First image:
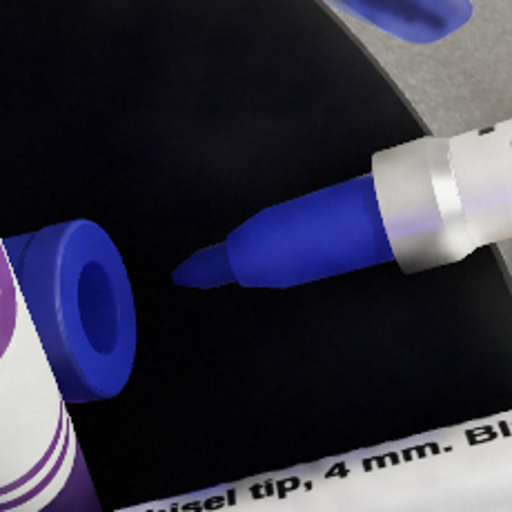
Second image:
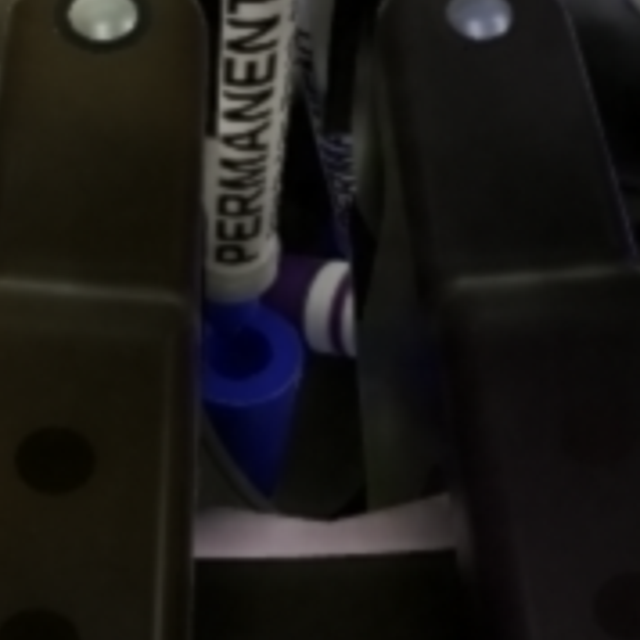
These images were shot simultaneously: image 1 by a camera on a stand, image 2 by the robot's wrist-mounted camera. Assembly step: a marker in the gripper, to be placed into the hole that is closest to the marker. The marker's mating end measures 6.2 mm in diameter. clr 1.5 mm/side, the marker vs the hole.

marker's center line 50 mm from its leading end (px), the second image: x=236, y=156
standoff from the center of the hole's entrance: 8.1 mm
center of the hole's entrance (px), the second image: x=236, y=351
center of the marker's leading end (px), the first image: x=174, y=277
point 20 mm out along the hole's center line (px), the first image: x=282, y=277
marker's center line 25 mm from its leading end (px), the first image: x=412, y=209
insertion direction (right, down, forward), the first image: [-0.90, 0.15, 0.40]
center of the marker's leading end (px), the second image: x=224, y=334
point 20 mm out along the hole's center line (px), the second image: x=244, y=281

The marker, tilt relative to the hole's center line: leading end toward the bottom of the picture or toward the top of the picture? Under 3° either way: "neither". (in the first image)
down
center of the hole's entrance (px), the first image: x=99, y=308

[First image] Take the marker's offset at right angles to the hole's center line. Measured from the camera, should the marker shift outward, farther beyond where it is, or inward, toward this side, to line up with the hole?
Inward

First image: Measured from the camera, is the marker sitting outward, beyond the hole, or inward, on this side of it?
Outward
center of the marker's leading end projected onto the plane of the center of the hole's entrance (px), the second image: x=222, y=361
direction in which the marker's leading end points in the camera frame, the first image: [-0.89, 0.24, 0.39]
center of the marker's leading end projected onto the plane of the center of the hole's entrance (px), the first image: x=105, y=290

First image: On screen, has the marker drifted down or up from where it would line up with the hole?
Up

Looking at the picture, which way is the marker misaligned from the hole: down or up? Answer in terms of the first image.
Up

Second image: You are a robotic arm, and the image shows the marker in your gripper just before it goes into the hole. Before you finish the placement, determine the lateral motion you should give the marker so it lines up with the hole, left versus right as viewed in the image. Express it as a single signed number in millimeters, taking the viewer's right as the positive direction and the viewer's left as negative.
+1.9 mm

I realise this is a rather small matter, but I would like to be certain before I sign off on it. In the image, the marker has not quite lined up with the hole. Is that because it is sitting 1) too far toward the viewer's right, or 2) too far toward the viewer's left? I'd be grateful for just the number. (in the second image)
2
